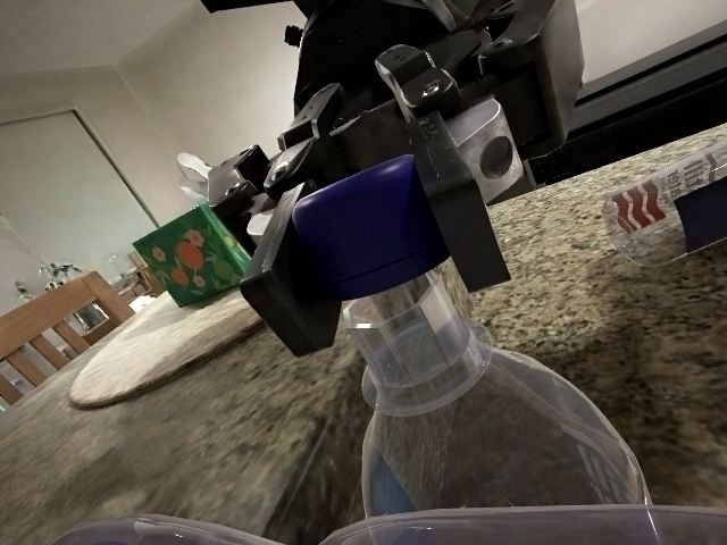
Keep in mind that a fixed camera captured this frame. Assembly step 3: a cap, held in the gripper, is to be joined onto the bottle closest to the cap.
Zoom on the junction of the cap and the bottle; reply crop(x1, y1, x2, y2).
crop(310, 160, 530, 380)
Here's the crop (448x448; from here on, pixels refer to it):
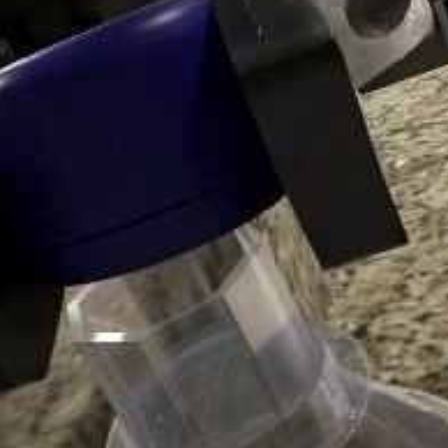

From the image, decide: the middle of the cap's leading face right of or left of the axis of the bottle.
right

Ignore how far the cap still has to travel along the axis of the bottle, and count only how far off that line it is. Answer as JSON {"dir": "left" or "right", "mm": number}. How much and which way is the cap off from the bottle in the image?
{"dir": "right", "mm": 3}

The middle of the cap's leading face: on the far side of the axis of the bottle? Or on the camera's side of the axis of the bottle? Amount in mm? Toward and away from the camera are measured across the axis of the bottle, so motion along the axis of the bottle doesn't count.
camera's side, 1 mm

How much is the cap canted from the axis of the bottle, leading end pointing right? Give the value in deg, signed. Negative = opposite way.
-6

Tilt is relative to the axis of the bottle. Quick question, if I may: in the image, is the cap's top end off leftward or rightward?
It is off 6° rightward.

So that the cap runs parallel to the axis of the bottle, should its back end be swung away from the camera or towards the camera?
towards

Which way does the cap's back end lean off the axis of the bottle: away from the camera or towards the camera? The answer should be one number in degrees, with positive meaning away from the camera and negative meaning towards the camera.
8

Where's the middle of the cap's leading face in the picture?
[163, 222]

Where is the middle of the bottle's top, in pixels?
[160, 275]

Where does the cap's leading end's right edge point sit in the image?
[294, 168]

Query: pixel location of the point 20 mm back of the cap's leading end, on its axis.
[89, 40]

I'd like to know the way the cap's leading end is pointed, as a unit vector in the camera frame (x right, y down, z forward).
[0.38, 0.90, 0.20]

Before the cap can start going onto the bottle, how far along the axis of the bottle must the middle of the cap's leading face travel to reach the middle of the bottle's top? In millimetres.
6 mm

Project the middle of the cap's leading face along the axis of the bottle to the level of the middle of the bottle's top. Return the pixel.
[187, 267]

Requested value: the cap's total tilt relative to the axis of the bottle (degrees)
9°
